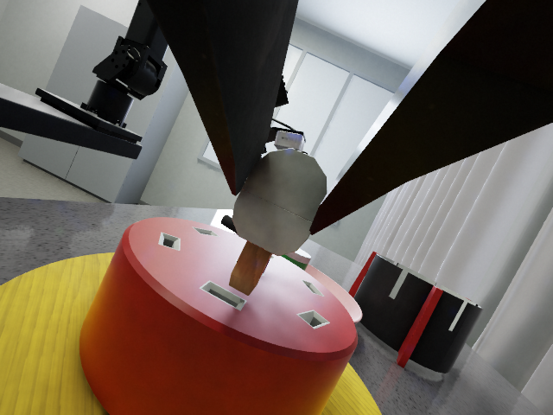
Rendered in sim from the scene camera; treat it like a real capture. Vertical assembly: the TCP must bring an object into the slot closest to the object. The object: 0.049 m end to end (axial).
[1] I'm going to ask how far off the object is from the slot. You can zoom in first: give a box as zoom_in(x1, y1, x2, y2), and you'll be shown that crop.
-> zoom_in(150, 170, 310, 330)
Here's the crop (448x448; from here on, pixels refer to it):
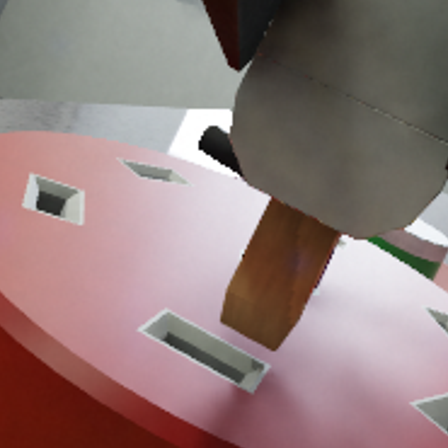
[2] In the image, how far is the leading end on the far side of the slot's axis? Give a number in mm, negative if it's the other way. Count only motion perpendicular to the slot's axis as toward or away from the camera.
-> +4.0
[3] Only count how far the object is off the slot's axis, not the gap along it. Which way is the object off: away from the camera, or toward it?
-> away
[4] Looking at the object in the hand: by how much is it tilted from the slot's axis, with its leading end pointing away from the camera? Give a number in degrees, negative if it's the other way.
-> -6
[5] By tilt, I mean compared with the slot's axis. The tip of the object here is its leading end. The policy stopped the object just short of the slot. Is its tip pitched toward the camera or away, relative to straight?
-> Its tip is pitched toward the camera.
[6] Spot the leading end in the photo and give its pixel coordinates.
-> (247, 336)
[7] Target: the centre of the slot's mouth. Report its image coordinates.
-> (206, 348)
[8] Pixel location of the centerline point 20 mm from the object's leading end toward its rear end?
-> (322, 180)
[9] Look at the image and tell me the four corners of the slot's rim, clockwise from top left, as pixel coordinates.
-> (149, 331), (170, 315), (260, 364), (246, 385)
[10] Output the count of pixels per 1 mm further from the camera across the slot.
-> 4.1
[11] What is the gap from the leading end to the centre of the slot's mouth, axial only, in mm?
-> 1.6
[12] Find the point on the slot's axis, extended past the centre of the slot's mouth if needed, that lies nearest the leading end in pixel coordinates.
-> (212, 336)
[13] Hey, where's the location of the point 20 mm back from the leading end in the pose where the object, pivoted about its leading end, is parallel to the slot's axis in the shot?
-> (322, 182)
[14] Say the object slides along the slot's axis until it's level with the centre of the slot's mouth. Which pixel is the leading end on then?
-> (241, 348)
